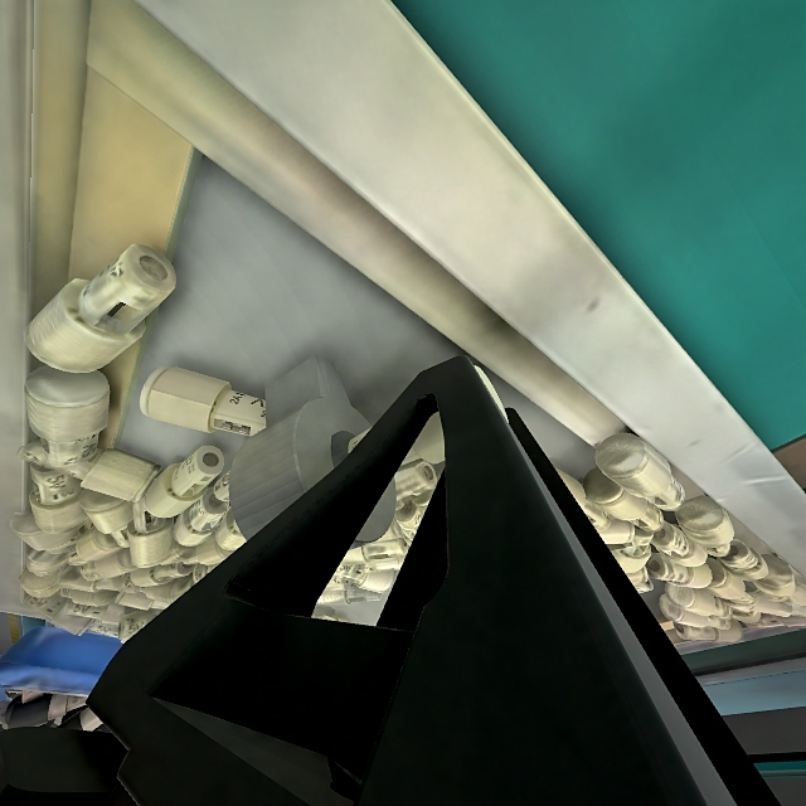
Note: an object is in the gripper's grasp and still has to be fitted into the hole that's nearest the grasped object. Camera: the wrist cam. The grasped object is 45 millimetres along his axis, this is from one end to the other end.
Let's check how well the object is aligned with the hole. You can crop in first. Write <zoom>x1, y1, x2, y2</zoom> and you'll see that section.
<zoom>270, 330, 560, 620</zoom>
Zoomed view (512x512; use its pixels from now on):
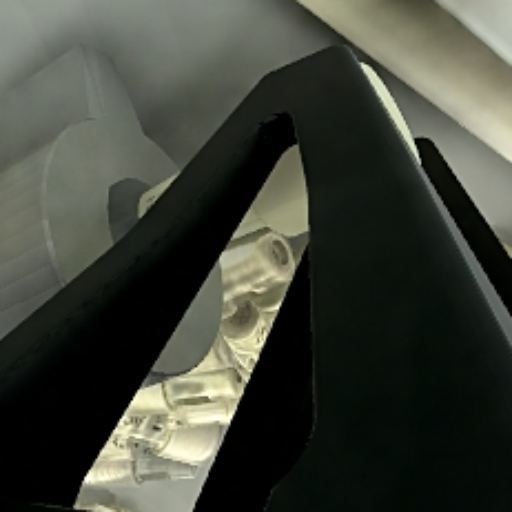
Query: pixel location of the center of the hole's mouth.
(148, 235)
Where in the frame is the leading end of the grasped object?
(160, 230)
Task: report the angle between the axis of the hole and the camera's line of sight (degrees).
57
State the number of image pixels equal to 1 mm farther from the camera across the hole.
3.2
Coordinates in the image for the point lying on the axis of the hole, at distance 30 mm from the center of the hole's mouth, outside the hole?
(294, 164)
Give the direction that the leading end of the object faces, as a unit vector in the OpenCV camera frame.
[-0.80, 0.44, 0.41]
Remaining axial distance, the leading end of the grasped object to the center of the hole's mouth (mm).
2 mm
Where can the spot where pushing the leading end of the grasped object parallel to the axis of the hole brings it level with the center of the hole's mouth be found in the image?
(150, 235)
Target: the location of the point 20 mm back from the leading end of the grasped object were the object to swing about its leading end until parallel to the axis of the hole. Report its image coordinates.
(255, 184)
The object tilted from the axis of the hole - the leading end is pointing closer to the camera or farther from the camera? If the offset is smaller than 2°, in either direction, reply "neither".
farther
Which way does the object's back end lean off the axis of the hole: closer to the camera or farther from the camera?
closer
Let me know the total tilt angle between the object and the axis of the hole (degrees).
3
